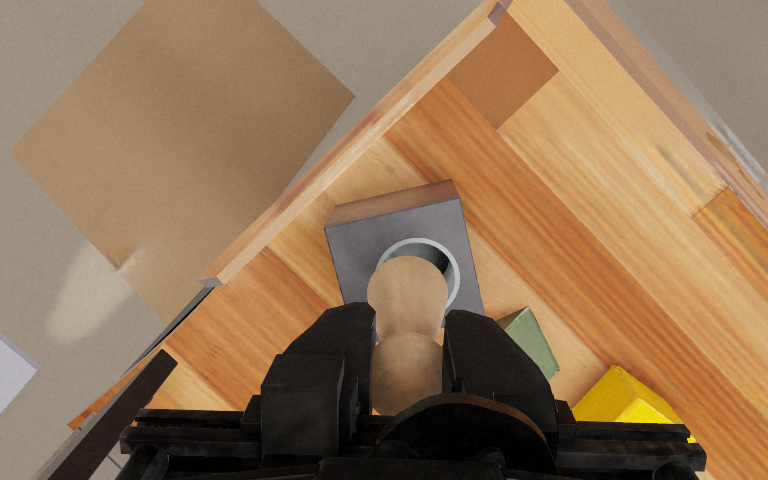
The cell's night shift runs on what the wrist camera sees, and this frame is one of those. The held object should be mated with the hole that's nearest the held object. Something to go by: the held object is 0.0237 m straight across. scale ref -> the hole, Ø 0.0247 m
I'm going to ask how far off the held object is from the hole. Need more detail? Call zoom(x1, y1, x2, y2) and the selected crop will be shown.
zoom(230, 170, 540, 480)
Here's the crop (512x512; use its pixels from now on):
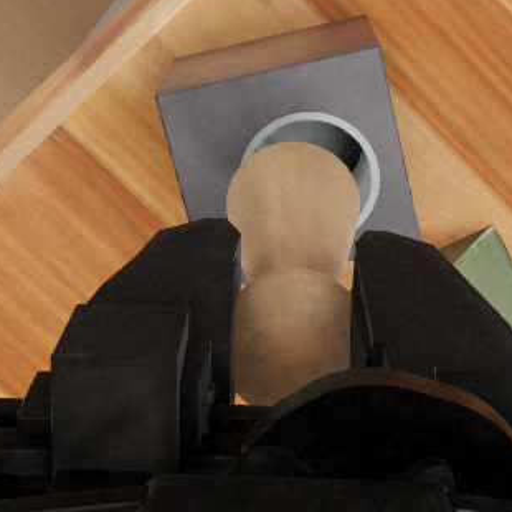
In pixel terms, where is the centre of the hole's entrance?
[309, 180]
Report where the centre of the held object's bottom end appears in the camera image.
[293, 204]
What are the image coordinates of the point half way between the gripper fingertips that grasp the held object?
[294, 298]
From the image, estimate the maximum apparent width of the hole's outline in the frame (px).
125 px
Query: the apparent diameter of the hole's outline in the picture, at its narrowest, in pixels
119 px
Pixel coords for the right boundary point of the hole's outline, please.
[371, 178]
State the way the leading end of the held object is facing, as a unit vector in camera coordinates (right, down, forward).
[0.03, -0.29, 0.96]
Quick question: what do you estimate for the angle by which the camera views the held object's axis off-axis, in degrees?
21°
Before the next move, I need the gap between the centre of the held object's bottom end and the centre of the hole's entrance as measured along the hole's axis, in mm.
21.7 mm
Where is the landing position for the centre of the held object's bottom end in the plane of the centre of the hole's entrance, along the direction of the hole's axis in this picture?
[292, 169]
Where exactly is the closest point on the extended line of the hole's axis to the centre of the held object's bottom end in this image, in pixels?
[311, 216]
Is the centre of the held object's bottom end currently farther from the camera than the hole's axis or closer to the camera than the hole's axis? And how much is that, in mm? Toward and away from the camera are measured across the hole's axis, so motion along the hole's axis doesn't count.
Closer, 2.4 mm
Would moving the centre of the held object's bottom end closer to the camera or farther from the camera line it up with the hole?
Farther
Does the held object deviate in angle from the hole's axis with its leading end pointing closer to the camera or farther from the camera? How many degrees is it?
Closer, 3°
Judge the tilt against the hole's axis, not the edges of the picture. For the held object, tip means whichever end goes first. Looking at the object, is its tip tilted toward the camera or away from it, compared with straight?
toward
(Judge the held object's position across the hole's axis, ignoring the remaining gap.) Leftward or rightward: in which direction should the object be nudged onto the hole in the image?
Rightward
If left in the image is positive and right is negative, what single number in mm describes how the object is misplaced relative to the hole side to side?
+3.2 mm
